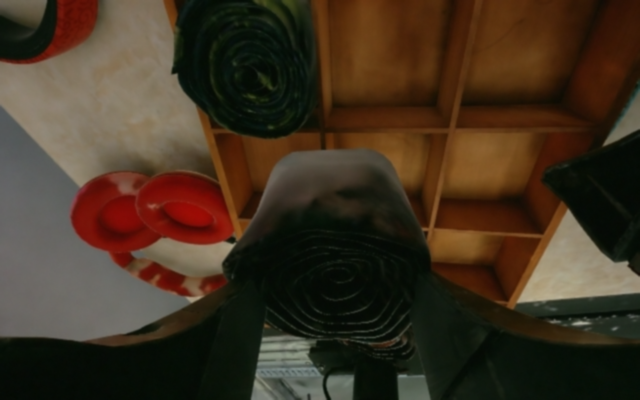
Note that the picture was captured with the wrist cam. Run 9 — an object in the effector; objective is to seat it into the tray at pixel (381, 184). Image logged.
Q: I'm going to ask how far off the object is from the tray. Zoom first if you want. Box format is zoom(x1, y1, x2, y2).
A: zoom(130, 0, 460, 330)
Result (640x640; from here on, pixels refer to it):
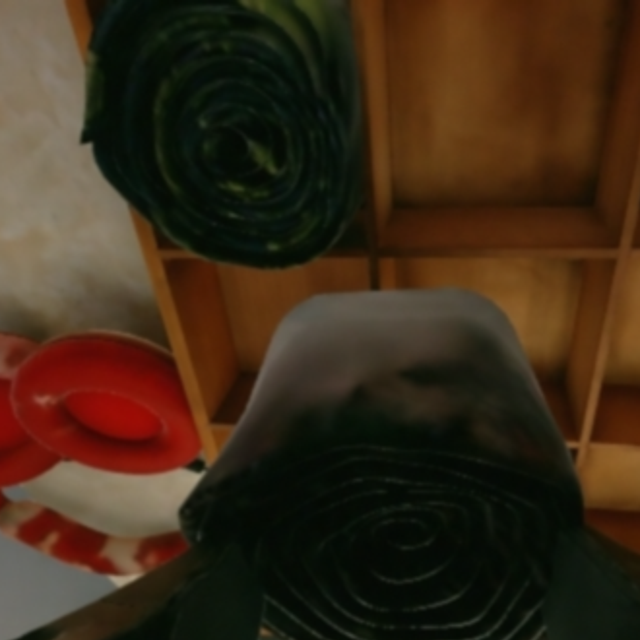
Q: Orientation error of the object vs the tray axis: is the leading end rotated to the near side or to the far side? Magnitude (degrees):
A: 1° to the far side
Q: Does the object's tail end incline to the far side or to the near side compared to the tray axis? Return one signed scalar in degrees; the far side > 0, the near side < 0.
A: -1
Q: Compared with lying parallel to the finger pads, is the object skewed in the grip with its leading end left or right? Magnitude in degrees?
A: 0°
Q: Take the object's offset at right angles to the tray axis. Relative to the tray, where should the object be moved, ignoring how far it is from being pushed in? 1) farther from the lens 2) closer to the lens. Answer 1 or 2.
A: 1
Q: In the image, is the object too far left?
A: Yes
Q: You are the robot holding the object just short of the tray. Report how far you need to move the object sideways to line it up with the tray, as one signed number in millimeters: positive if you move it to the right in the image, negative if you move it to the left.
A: +32.2 mm
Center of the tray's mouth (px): (486, 357)
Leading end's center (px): (393, 400)
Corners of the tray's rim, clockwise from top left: (377, 257), (618, 256), (580, 442), (388, 433)
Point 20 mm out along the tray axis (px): (488, 386)
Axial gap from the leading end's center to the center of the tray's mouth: 37.1 mm
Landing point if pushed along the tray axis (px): (404, 344)
